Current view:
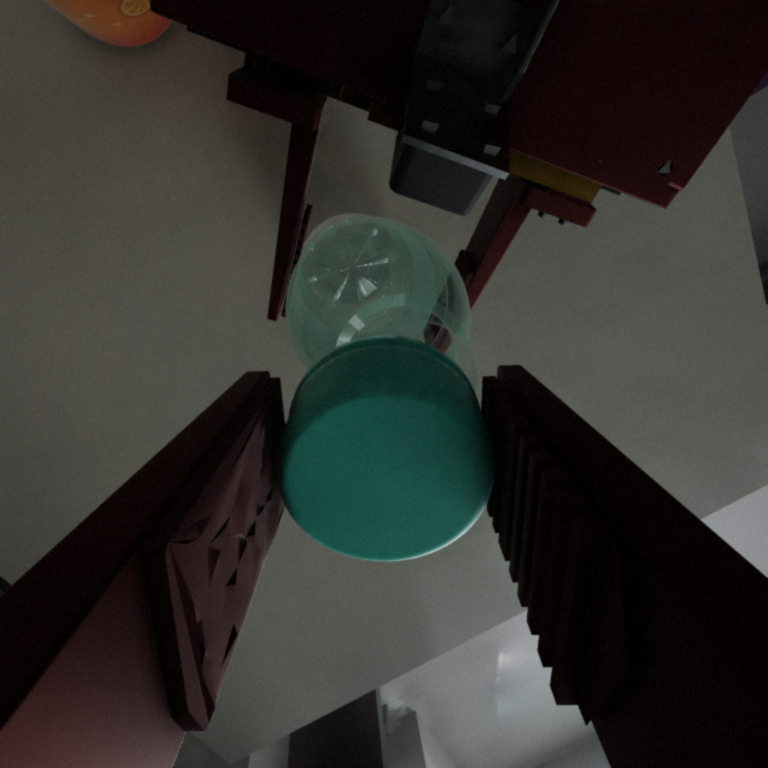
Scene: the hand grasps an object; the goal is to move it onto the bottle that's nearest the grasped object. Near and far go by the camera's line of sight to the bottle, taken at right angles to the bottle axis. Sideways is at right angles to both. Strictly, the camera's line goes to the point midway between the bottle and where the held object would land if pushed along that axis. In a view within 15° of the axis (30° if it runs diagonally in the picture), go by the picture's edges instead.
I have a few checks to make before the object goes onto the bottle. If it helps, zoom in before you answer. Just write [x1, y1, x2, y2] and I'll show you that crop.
[210, 180, 620, 590]
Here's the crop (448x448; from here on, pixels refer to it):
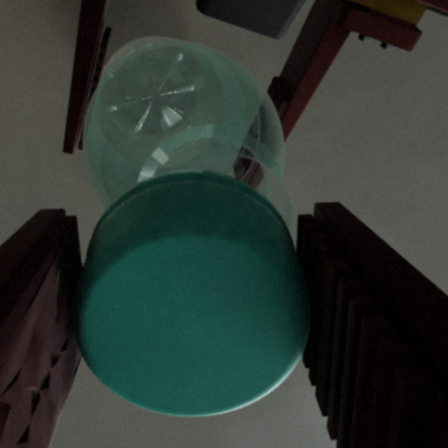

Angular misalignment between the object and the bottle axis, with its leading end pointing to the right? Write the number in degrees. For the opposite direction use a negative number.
8.0

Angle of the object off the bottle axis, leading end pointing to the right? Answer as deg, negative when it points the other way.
8.0

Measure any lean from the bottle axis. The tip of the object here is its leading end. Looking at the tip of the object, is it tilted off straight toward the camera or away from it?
Toward

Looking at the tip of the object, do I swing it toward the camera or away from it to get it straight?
Away

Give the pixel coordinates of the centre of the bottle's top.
(210, 200)

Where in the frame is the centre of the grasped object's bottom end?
(191, 266)

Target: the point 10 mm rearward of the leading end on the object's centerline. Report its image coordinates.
(191, 301)

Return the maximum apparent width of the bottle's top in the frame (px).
152 px

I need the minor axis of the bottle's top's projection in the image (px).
140 px

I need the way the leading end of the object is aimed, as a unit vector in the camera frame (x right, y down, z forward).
[-0.01, -0.43, 0.90]

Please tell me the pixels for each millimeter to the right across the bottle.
4.5

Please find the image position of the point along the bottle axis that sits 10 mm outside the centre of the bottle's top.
(218, 216)

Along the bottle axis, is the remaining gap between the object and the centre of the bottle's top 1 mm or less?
no

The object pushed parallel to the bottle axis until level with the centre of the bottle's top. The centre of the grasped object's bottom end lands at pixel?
(172, 203)

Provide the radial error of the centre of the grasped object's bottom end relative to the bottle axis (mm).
9 mm
